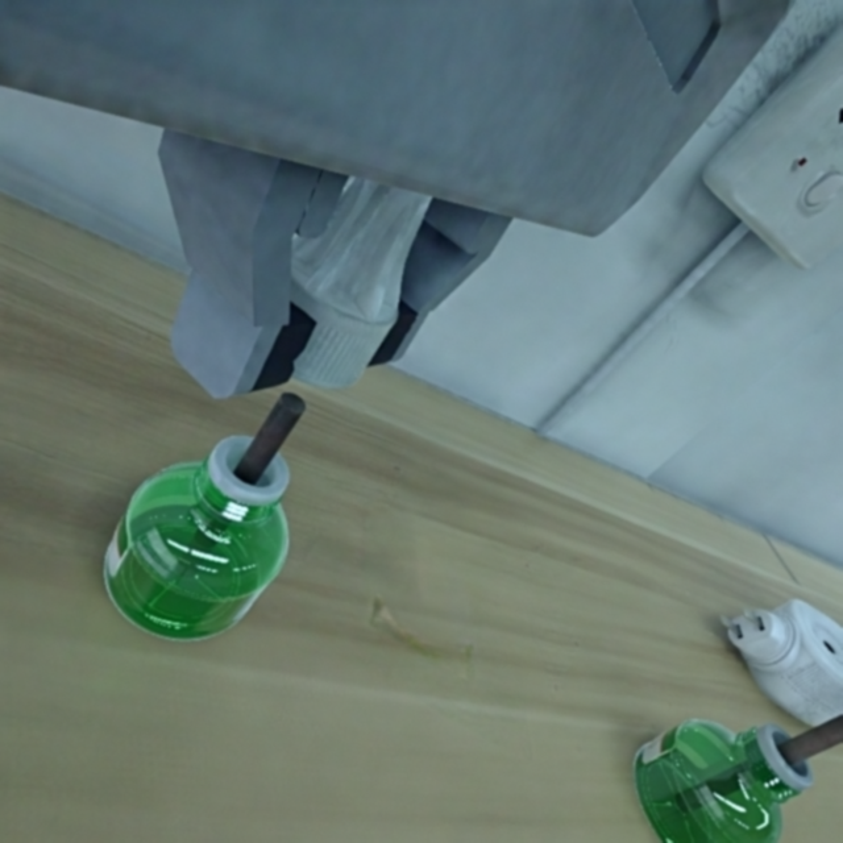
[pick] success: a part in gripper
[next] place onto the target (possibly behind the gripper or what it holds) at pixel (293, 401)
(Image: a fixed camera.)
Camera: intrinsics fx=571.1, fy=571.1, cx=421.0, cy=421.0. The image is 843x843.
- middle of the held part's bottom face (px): (302, 343)
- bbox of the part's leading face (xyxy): [237, 300, 360, 390]
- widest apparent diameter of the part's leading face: 137 px
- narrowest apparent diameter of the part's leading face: 66 px
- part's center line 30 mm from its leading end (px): (371, 226)
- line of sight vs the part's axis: 60 degrees
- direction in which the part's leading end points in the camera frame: [-0.55, 0.68, 0.49]
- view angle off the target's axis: 55 degrees
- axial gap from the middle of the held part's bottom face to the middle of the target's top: 18 mm
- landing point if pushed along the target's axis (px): (267, 401)
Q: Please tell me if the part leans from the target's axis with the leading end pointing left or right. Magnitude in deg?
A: right, 1 degree
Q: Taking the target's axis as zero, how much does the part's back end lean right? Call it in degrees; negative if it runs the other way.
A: -1
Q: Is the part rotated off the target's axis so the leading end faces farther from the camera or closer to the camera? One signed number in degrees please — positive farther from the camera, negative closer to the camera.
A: 0
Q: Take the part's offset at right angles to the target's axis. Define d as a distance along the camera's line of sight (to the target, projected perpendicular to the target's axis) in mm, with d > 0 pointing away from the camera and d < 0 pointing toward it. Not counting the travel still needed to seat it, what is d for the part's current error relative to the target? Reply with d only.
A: -5
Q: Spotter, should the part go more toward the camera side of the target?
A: No
